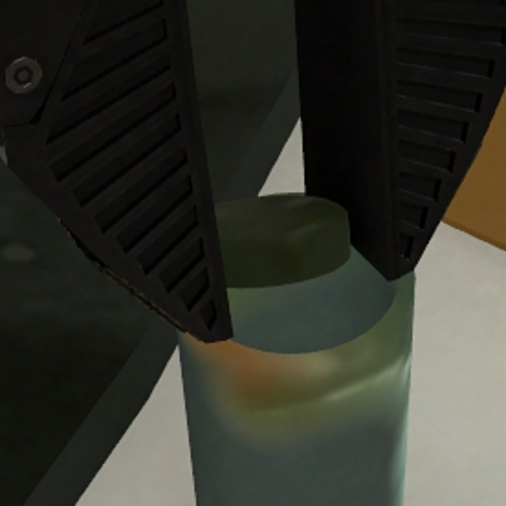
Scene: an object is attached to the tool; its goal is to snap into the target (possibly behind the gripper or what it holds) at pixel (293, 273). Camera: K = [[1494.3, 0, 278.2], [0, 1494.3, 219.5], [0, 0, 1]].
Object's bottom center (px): (265, 261)
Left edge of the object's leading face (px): (179, 269)
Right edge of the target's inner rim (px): (399, 269)
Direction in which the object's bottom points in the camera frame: [0.09, 0.96, 0.27]
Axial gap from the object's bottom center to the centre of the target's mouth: 7 mm
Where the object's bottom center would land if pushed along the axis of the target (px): (266, 294)
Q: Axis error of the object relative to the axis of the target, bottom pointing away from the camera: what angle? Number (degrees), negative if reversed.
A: -28.6
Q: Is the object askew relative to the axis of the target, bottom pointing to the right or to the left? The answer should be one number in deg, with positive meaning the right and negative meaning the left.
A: 3.0
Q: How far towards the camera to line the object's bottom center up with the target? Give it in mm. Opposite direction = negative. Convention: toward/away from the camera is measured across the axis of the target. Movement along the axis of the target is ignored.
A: -4
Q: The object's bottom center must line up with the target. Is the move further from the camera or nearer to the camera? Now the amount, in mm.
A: Further, 4 mm
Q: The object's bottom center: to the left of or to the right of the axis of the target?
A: Left
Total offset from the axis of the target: 6 mm
